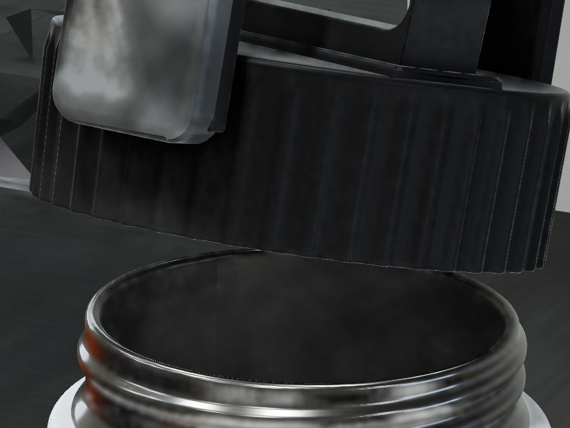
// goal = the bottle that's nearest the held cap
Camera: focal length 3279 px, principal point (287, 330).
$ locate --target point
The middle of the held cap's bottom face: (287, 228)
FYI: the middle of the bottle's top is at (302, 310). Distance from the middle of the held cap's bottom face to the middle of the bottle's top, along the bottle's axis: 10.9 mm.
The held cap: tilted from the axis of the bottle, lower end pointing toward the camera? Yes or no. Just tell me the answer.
yes
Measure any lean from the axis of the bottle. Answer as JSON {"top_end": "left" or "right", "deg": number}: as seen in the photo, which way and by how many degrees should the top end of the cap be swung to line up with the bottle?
{"top_end": "left", "deg": 7}
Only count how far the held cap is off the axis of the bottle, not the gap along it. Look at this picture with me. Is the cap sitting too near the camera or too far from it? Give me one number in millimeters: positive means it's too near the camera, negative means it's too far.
-2 mm
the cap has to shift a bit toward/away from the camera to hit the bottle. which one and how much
toward, 2 mm
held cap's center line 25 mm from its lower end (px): (315, 39)
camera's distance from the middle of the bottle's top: 43.3 cm
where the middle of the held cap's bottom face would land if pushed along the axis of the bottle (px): (285, 306)
